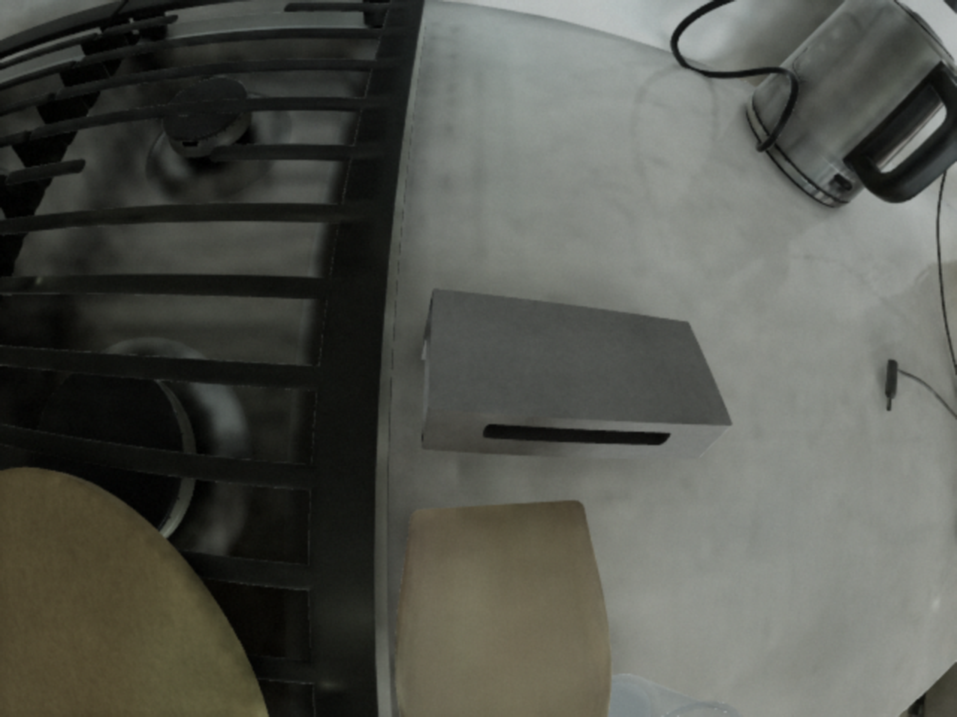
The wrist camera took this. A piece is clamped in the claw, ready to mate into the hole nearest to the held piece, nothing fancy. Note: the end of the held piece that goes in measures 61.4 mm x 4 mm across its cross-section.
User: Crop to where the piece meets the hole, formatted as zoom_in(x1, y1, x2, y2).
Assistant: zoom_in(190, 157, 750, 717)
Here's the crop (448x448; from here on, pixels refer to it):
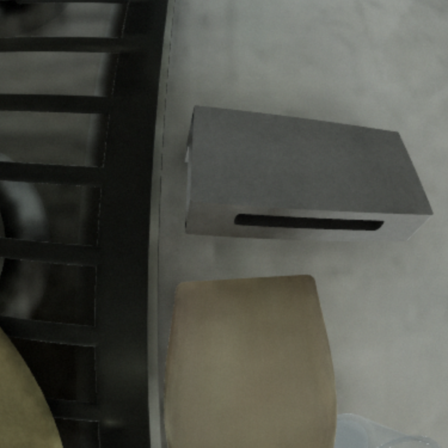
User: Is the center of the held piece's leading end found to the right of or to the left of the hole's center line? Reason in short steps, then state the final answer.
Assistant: Leading end at (245, 278), hole at (314, 223)
Gap along the axis ≈ 12.4 mm
Pushed straight in, it lands at (243, 253)
Its miss has a component of 73.9 px left
Scale that way ≈ 2.35 px/mm
Offset = 73.9 / 2.35 = 31.4 mm
Answer: Left
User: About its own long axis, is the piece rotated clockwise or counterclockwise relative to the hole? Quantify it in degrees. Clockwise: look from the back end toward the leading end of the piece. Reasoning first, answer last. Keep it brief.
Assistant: Across its leading end, its midline runs from (182, 281) to (307, 273)
Matched to the hole, that would run from (181, 272) to (304, 282)
So it's rolled about 15° counterclockwise
Answer: 15 degrees counterclockwise
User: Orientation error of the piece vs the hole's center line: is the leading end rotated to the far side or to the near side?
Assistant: Far side
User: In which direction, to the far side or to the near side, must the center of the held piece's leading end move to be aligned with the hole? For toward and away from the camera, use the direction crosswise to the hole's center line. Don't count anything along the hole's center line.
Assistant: Near side
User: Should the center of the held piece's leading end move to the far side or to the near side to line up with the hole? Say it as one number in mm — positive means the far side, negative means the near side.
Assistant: -18.5
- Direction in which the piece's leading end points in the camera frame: [-0.01, -0.59, 0.80]
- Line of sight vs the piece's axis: 55 degrees
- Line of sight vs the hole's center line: 60 degrees
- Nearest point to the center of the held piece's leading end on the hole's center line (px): (319, 250)
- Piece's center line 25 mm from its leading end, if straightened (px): (248, 334)
